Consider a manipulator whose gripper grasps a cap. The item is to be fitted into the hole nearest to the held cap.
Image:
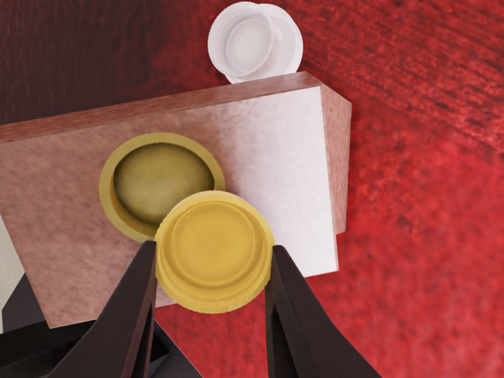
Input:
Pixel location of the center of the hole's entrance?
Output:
(163, 192)
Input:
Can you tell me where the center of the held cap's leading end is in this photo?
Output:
(213, 241)
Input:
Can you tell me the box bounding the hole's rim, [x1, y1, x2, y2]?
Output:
[109, 142, 215, 237]
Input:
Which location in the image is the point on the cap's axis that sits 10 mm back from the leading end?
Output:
(214, 252)
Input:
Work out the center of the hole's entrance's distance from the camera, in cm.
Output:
14.5 cm
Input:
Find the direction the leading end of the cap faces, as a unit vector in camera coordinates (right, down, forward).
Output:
[-0.11, -0.17, 0.98]
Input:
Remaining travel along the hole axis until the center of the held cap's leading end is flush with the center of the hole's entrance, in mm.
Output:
18.1 mm
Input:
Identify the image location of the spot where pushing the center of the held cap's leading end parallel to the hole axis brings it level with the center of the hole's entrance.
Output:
(210, 212)
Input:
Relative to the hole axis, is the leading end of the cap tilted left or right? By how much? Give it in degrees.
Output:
Right, 1°
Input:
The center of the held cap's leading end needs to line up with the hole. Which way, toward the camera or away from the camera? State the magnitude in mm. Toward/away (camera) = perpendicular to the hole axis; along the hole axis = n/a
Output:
Toward, 7.0 mm
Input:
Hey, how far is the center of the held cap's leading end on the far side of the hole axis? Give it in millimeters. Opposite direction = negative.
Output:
+7.0
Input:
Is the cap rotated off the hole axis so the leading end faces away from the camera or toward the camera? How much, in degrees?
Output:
Away, 13°
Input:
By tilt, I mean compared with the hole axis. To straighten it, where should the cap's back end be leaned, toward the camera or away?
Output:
It should be leaned away from the camera.
